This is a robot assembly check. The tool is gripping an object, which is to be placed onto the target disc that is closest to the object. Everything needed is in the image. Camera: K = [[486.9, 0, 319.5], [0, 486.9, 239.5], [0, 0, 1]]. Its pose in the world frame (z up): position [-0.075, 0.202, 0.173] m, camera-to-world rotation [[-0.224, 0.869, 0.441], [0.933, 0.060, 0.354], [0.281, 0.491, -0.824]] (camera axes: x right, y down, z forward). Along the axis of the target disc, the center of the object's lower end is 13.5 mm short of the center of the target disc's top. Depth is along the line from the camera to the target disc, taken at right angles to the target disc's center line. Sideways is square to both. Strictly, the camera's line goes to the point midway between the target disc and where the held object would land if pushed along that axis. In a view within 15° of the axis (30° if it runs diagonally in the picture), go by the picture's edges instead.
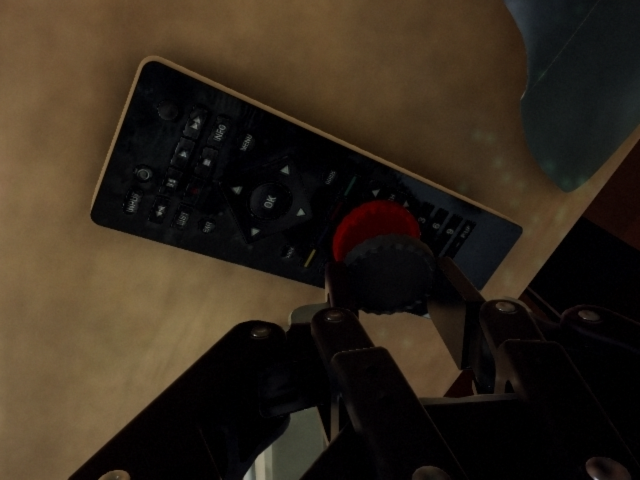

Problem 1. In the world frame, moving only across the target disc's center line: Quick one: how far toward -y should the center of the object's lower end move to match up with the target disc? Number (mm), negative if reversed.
-2.7
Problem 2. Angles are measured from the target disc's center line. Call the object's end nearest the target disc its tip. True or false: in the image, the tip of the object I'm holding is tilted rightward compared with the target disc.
True
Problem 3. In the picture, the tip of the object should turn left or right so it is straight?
left
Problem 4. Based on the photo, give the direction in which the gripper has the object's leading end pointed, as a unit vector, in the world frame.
[-0.20, 0.18, -0.96]
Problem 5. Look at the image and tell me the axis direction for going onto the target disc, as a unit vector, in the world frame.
[0.00, 0.00, -1.00]
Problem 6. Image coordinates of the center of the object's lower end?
[386, 269]
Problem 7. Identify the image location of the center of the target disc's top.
[379, 247]
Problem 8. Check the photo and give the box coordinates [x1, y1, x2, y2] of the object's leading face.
[339, 232, 434, 302]
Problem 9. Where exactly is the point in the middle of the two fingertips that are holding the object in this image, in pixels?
[386, 284]
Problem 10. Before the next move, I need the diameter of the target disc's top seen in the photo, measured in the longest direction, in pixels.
90 px
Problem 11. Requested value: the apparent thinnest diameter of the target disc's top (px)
70 px
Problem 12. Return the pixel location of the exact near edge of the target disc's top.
[357, 217]
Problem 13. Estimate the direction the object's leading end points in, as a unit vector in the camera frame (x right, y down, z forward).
[-0.06, -0.63, 0.77]
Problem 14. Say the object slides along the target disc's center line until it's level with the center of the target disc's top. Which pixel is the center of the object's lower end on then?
[372, 249]
